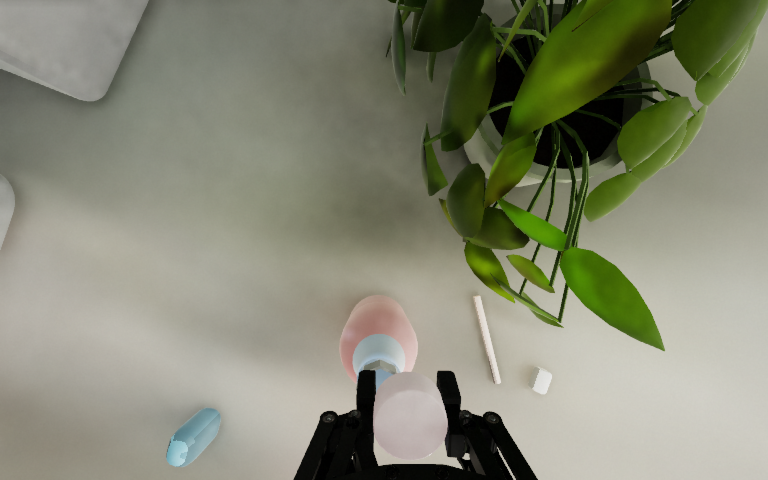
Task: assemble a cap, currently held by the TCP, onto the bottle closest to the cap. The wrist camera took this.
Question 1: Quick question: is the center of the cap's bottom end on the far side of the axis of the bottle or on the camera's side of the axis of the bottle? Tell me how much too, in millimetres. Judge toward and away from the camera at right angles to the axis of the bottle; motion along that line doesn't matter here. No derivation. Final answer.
camera's side, 3.4 mm
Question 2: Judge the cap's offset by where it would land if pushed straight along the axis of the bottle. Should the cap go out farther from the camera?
Yes
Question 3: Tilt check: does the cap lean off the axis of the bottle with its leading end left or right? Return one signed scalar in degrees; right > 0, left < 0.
2.3
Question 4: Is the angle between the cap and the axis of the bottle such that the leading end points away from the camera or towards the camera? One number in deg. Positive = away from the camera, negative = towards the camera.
-8.2
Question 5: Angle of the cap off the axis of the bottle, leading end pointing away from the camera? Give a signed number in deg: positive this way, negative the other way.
-8.2
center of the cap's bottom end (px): (407,404)
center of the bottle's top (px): (379,389)
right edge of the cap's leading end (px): (442,400)
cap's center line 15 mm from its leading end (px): (410,424)
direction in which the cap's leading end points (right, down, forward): [0.00, -0.09, 1.00]
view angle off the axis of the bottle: 19.1°
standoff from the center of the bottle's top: 32.3 mm
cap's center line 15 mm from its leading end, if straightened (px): (411,419)
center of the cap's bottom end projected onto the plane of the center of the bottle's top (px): (402,380)
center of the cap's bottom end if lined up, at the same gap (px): (380,416)
